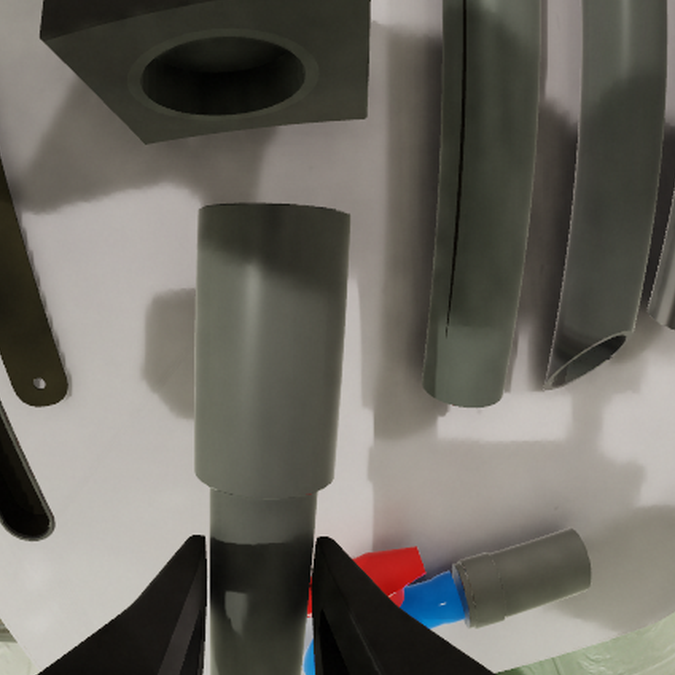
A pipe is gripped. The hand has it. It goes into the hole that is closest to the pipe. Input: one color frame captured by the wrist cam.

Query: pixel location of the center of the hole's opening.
[223, 80]

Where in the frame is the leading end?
[274, 210]

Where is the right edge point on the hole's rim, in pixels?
[305, 77]

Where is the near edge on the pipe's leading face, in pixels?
[275, 203]

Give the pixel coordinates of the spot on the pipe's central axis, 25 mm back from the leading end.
[269, 351]

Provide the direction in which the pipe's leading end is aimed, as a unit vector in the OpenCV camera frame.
[0.03, -0.96, -0.28]

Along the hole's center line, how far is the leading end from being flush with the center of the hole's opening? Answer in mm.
27.3 mm

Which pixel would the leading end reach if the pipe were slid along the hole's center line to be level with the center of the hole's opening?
[265, 77]

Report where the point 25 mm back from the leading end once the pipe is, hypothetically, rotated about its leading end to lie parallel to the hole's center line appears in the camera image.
[283, 352]

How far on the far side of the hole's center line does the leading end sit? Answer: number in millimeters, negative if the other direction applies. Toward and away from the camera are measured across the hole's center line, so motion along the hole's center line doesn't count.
-0.4

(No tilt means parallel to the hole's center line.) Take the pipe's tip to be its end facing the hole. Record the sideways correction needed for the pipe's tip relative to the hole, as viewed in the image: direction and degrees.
Left, 5°

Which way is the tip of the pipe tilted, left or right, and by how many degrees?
Right, 5 degrees

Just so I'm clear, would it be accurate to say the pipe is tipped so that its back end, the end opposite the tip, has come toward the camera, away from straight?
No
